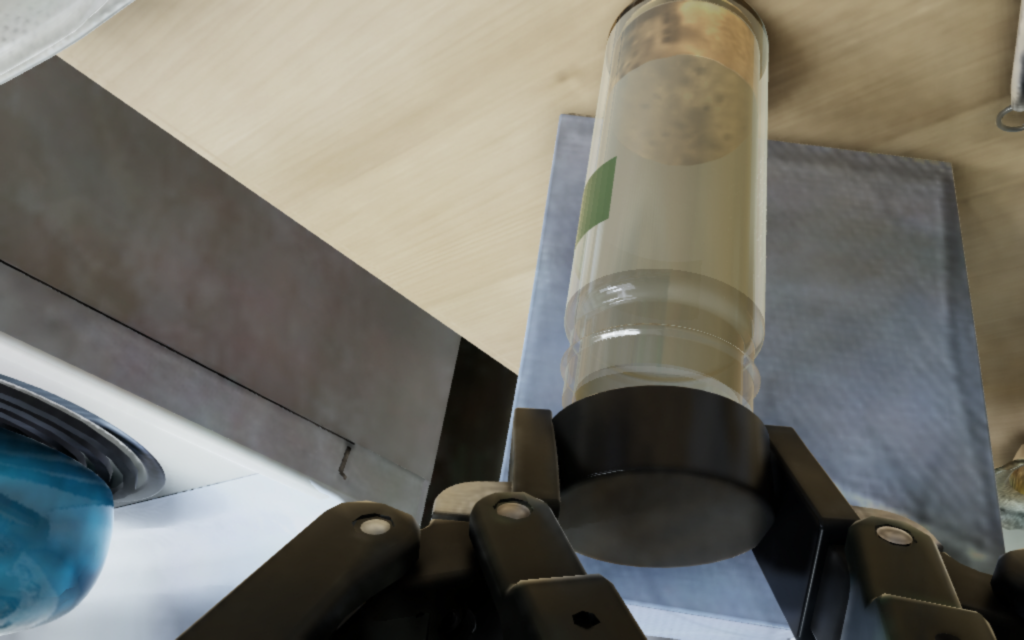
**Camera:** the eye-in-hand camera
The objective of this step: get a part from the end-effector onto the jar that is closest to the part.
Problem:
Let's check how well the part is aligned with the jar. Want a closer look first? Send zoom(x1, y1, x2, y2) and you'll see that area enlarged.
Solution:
zoom(480, 270, 830, 620)
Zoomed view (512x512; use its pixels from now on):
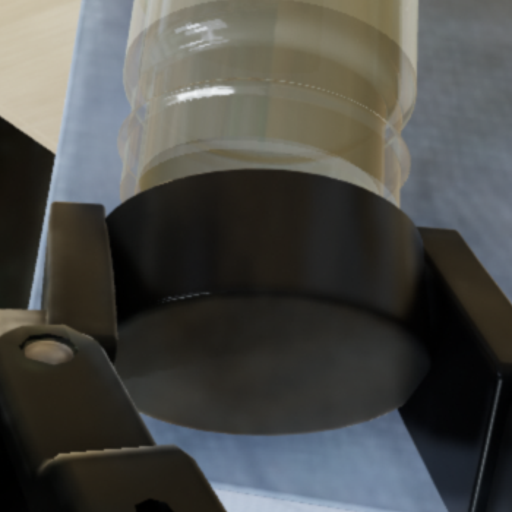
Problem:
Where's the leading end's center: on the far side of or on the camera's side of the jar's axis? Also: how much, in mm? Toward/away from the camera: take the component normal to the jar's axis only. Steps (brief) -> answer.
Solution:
Leading end at (254, 256), jar at (256, 209)
Gap along the axis ≈ 7.6 mm
Pushed straight on, it lands at (258, 202)
Its miss has a component of 6.9 px towards the camera
Scale that way ≈ 3.43 px/mm
Offset = 6.9 / 3.43 = 2.0 mm
So: 2.0 mm to the camera's side
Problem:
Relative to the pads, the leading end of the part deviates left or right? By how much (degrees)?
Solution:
2° right
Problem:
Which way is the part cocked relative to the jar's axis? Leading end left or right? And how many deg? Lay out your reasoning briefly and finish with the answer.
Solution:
Leading end at (254, 256)
10 mm back along its center line: (256, 328)
If it were straight, that would be at (248, 330)
The difference has a component of 7.7 px right
At about 8.27 px/mm, that's 7.7 / 8.27 = 0.9 mm
Its tail end leans asin(0.9 / 10) = 5° that way, so its leading end points left
So: 5° left
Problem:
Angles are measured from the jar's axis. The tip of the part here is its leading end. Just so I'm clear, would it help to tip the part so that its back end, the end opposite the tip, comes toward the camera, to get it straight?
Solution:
No
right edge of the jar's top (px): (399, 222)
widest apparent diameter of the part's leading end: 330 px
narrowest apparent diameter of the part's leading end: 163 px
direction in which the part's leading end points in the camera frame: [0.07, -0.79, 0.60]
